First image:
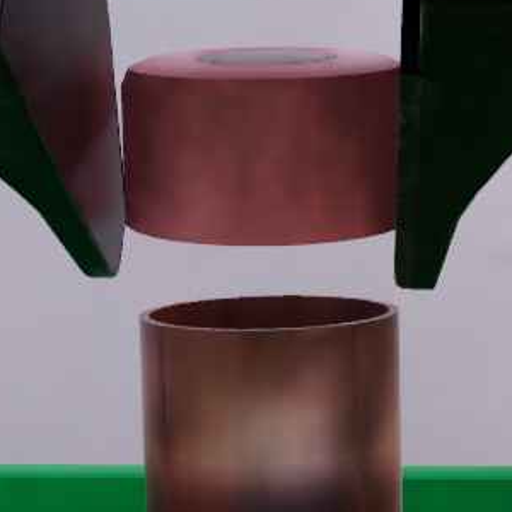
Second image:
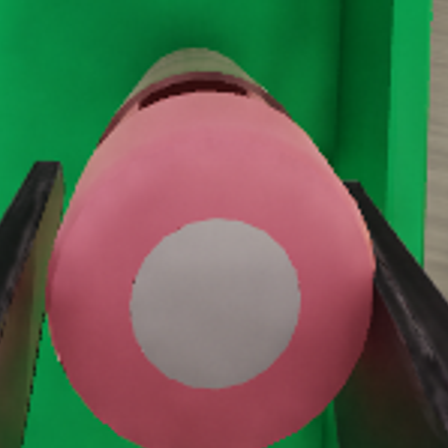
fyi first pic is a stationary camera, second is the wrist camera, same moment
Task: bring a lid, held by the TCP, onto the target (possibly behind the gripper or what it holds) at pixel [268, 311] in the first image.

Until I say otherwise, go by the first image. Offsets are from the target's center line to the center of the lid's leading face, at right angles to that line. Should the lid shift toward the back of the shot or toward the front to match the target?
Toward the back

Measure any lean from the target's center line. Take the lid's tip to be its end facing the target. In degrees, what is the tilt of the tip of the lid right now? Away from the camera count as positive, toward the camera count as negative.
+6°
